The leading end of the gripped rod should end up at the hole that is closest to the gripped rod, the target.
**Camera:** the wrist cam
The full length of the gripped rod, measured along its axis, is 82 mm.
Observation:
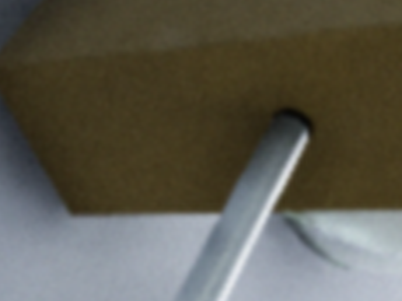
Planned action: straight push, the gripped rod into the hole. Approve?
Yes. It's lined up and straight, so slide it straight in.
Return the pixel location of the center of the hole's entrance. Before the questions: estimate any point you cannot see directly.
(292, 125)
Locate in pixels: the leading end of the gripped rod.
(288, 131)
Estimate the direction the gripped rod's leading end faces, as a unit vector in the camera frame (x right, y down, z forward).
[0.39, -0.76, 0.52]
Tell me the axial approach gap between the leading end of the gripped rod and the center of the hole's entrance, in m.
0.0010
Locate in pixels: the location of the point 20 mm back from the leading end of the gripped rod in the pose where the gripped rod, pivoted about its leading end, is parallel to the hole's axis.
(236, 224)
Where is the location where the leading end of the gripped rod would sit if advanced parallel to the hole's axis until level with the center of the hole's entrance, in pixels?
(290, 126)
